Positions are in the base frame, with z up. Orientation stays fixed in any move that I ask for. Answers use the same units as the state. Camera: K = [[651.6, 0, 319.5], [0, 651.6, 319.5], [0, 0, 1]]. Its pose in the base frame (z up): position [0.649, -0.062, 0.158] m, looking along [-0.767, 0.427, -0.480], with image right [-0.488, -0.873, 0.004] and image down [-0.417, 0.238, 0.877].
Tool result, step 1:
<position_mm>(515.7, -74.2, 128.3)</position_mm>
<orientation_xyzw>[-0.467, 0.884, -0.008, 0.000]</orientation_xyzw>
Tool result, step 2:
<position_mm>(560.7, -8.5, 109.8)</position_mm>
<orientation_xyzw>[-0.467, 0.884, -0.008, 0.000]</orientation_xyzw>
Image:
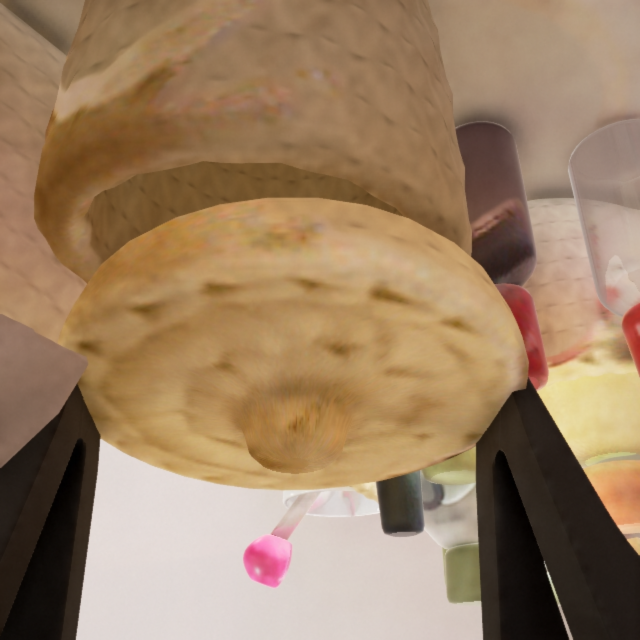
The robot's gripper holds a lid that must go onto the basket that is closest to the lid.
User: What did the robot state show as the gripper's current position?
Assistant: (560.7, -8.5, 109.8)
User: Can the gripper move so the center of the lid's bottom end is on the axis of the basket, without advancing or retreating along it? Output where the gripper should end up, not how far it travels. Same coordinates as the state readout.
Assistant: (563.8, -3.4, 109.8)
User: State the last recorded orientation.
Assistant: [-0.467, 0.884, -0.008, 0.000]
